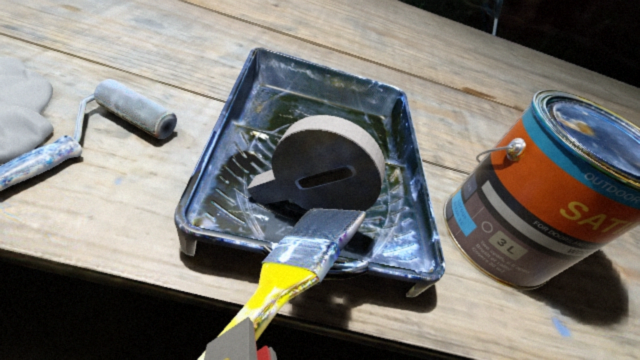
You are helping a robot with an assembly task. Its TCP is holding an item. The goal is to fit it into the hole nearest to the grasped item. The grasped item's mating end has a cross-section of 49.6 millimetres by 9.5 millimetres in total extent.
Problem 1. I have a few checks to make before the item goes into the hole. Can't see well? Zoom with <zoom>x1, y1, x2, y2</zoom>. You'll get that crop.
<zoom>160, 70, 450, 360</zoom>
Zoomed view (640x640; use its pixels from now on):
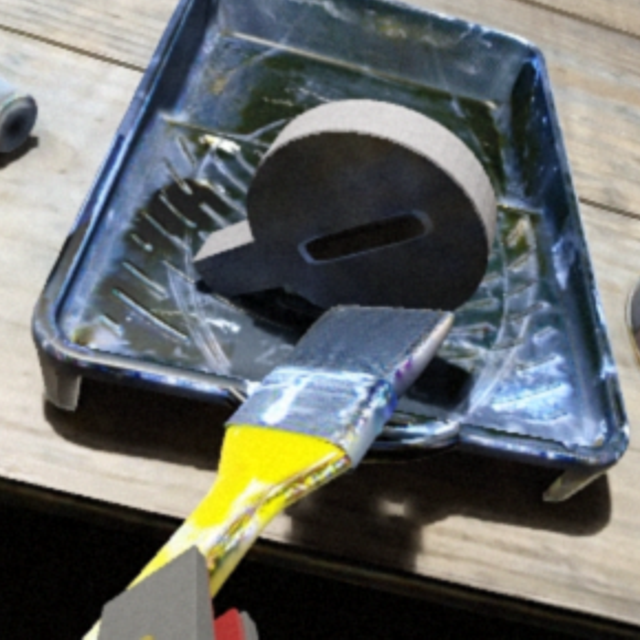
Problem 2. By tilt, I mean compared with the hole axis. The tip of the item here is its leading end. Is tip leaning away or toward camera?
away
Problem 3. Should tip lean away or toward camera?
toward
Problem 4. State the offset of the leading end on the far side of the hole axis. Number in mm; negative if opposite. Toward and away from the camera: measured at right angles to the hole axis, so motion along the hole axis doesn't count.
1.7
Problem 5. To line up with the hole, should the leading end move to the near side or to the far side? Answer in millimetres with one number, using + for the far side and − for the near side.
-1.7
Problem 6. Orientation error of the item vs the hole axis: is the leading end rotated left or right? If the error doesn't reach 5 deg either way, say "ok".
right
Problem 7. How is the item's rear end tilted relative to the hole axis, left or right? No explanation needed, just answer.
left
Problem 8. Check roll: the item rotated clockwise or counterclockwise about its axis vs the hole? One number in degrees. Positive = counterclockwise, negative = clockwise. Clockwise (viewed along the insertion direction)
-9
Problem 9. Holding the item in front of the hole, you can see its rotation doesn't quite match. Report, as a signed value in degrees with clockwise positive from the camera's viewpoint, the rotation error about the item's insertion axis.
+9 degrees
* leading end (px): (392, 312)
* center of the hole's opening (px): (362, 238)
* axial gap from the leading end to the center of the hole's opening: 27.1 mm
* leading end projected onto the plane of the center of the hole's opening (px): (410, 261)
